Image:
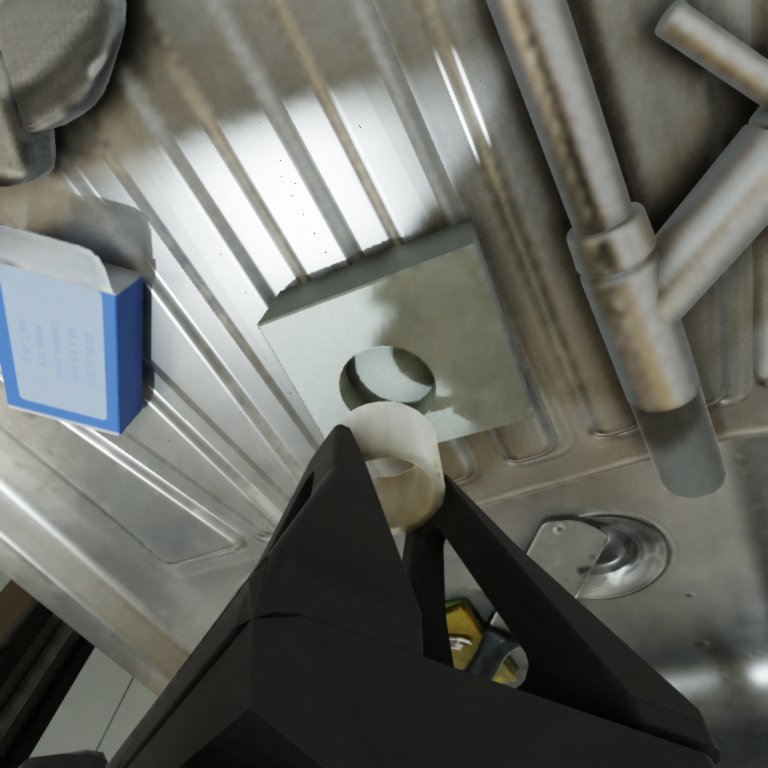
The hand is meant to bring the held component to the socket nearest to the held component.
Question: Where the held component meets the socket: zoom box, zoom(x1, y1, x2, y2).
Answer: zoom(310, 310, 560, 560)
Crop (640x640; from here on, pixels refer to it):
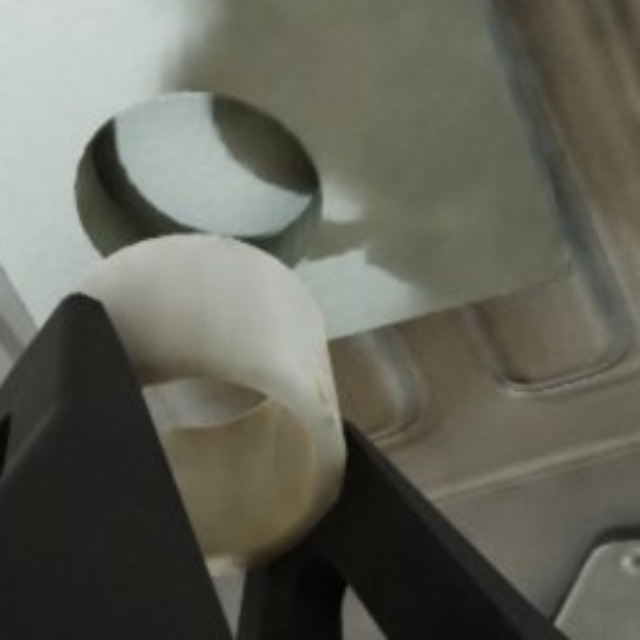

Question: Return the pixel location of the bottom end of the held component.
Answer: (188, 342)

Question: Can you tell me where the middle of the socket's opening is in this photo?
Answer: (197, 201)

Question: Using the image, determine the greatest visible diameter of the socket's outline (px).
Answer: 249

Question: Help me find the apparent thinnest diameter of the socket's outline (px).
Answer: 207

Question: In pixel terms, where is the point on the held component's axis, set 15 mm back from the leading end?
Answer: (193, 437)

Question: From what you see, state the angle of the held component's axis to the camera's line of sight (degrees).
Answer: 39

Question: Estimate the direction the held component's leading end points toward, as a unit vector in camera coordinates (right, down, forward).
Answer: [-0.03, -0.54, 0.84]

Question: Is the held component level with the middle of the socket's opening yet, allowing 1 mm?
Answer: no

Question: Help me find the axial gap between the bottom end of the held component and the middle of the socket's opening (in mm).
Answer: 27.8

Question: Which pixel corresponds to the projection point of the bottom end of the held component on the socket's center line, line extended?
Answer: (172, 340)

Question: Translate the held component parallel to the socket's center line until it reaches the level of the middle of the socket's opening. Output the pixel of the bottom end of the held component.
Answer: (212, 203)

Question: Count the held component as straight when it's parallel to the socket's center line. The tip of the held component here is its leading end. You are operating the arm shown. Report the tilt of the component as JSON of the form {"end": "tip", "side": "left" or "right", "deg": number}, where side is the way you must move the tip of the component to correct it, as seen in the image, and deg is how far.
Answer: {"end": "tip", "side": "right", "deg": 8}

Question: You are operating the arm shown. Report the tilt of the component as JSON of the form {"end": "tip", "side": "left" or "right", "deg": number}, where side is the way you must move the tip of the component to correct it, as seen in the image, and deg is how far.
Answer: {"end": "tip", "side": "right", "deg": 8}
